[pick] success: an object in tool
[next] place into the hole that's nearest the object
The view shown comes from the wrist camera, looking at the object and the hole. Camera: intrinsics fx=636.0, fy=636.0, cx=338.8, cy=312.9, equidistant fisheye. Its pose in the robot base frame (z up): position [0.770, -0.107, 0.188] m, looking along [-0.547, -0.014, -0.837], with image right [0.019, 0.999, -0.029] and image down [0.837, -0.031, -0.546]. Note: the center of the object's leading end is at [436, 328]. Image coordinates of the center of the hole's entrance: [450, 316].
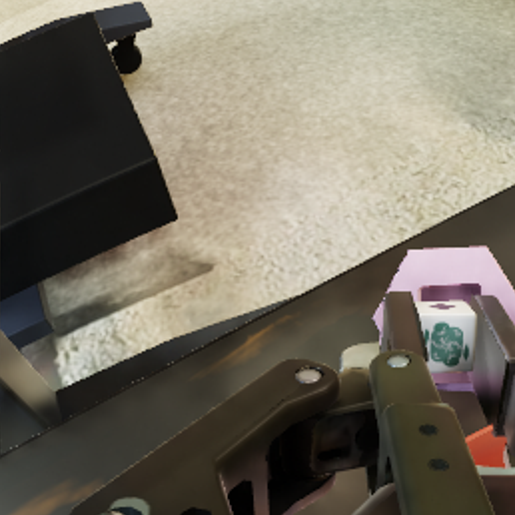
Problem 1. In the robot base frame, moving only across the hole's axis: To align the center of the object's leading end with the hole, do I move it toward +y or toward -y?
+y
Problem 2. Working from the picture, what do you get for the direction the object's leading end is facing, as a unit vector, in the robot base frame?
[-0.73, -0.01, -0.68]
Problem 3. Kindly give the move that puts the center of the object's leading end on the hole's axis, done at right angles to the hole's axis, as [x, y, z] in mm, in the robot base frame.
[-2.2, 3.7, 2.4]
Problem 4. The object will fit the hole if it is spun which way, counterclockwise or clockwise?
counterclockwise
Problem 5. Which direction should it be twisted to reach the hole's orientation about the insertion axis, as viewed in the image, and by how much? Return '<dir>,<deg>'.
counterclockwise,4
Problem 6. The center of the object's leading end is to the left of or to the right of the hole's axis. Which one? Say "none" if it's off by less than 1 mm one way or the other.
left
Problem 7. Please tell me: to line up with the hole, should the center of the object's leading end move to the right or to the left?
right
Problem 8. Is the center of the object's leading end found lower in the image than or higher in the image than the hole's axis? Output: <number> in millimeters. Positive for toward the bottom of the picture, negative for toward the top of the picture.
3.3
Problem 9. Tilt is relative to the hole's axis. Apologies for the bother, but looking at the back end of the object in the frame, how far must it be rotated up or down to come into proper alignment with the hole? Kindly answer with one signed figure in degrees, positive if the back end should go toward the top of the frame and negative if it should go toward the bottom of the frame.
+12°
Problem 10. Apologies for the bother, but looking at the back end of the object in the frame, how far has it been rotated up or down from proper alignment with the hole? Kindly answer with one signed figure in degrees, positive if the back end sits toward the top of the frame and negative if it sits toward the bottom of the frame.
-12°
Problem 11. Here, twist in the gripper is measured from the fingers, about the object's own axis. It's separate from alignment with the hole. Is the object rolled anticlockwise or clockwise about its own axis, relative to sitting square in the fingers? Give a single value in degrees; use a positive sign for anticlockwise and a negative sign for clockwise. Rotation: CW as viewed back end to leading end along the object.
2
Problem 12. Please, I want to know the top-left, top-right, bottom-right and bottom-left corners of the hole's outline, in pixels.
[417, 285], [480, 282], [482, 347], [419, 349]
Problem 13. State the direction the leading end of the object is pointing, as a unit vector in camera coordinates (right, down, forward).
[0.00, -0.24, 0.97]
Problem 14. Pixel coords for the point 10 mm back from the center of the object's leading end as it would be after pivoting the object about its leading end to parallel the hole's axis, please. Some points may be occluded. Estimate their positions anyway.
[433, 330]
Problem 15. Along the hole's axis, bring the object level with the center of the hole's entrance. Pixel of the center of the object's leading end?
[437, 327]
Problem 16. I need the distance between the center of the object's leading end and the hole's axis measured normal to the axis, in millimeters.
4.9
